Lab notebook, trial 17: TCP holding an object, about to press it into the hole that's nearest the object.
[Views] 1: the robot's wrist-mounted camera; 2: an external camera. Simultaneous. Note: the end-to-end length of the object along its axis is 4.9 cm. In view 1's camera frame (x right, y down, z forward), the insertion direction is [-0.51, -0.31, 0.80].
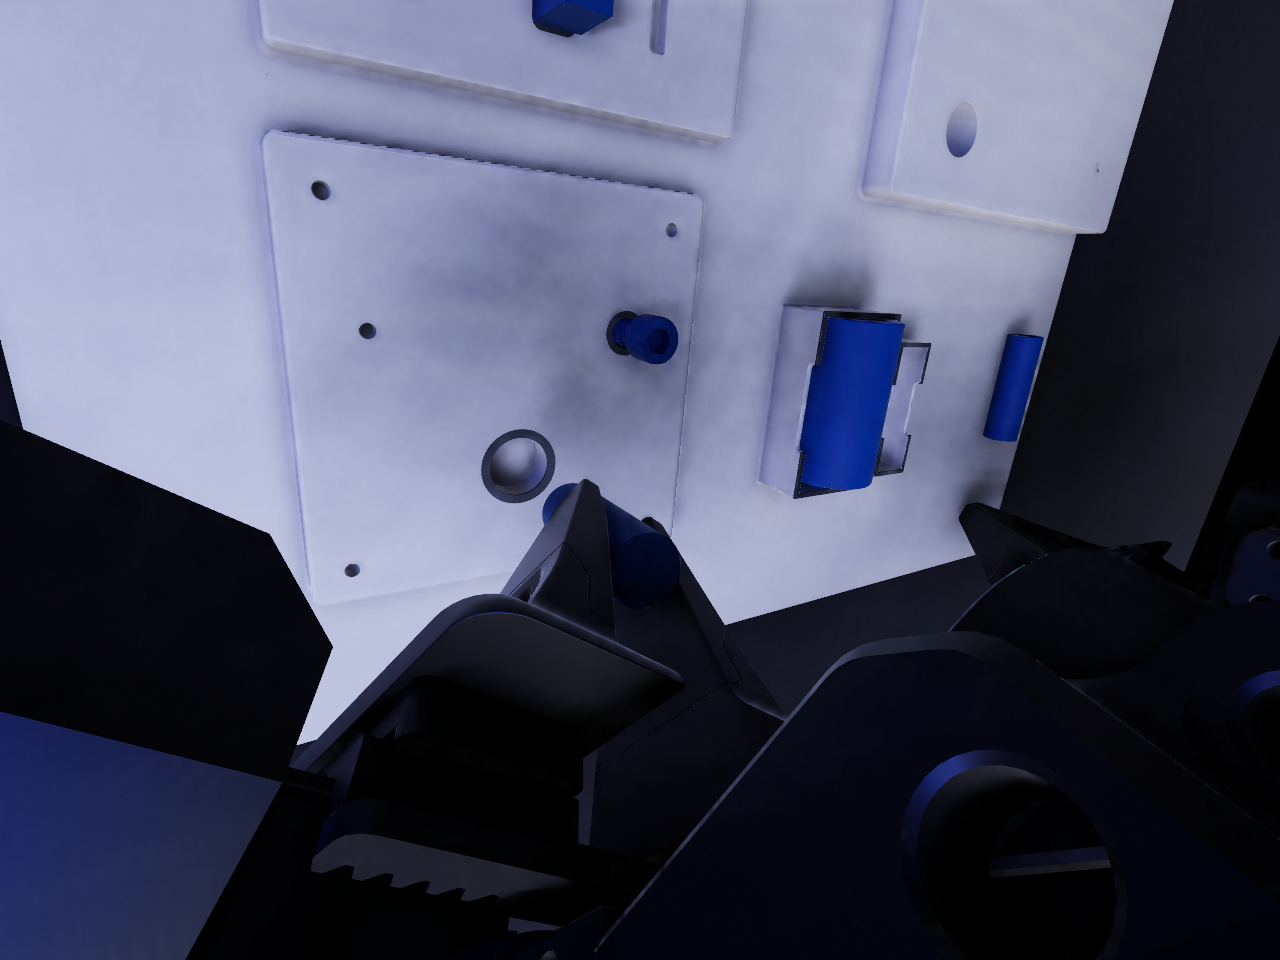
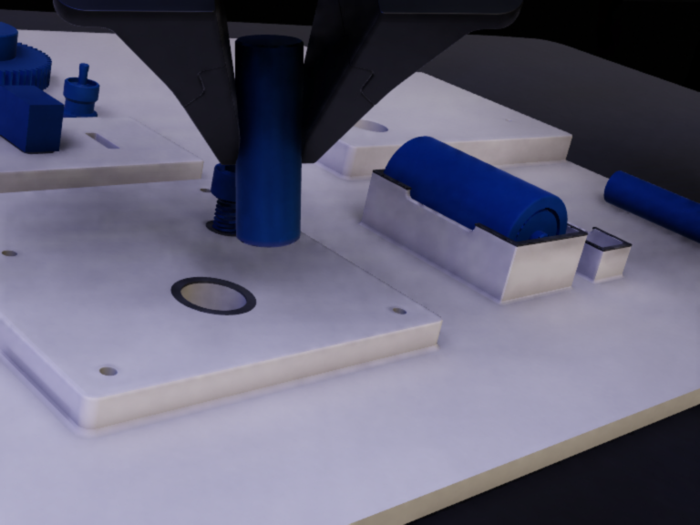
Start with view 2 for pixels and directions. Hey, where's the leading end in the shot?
x=268, y=237
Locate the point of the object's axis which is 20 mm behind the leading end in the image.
x=268, y=160
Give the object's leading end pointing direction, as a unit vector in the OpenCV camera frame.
[-0.03, 0.93, 0.36]
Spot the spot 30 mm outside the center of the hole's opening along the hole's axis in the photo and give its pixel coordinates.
x=233, y=186
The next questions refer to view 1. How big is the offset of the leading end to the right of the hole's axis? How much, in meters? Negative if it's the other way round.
0.0070
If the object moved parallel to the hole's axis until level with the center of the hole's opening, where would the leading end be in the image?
x=544, y=489
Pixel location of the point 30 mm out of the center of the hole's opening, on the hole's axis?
x=562, y=503
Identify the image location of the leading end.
x=570, y=511
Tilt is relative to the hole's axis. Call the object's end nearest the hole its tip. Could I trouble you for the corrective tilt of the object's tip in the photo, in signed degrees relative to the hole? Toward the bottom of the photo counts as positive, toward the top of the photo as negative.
-8°
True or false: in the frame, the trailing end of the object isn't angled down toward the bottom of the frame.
True
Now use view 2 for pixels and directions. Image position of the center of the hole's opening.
x=213, y=295
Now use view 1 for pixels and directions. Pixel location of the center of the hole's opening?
x=519, y=466
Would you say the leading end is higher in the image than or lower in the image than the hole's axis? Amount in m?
0.0083 m lower
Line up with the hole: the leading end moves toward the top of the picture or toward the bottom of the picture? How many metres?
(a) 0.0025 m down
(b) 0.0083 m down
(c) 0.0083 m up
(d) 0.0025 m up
c
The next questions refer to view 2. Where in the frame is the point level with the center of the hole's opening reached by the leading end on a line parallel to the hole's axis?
x=255, y=303
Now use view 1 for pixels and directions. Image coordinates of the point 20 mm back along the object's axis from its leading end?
x=596, y=532
